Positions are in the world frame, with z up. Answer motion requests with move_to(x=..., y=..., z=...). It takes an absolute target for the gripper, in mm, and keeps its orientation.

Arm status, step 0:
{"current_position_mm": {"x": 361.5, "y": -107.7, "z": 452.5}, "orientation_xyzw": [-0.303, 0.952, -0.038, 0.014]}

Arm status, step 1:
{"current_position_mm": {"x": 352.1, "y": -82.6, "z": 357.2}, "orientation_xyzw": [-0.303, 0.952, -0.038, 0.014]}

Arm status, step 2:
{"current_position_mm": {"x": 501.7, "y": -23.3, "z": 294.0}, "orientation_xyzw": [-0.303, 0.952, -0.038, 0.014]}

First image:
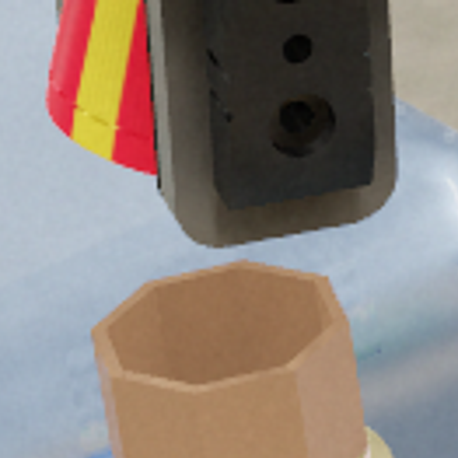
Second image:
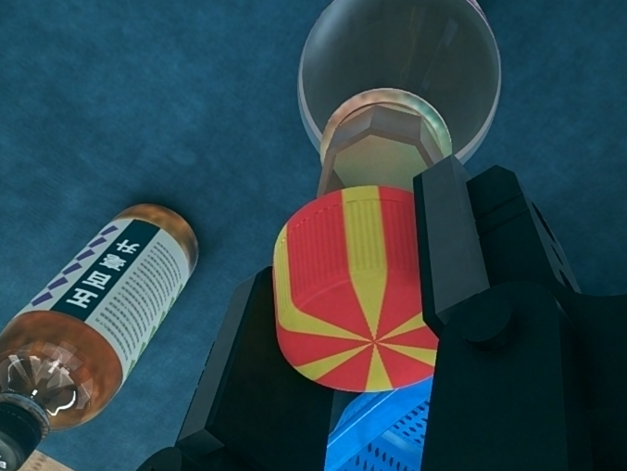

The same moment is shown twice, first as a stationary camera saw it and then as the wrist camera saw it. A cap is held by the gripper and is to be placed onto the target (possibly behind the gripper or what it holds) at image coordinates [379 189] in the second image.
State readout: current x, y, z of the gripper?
{"x": 501.7, "y": -23.3, "z": 294.0}
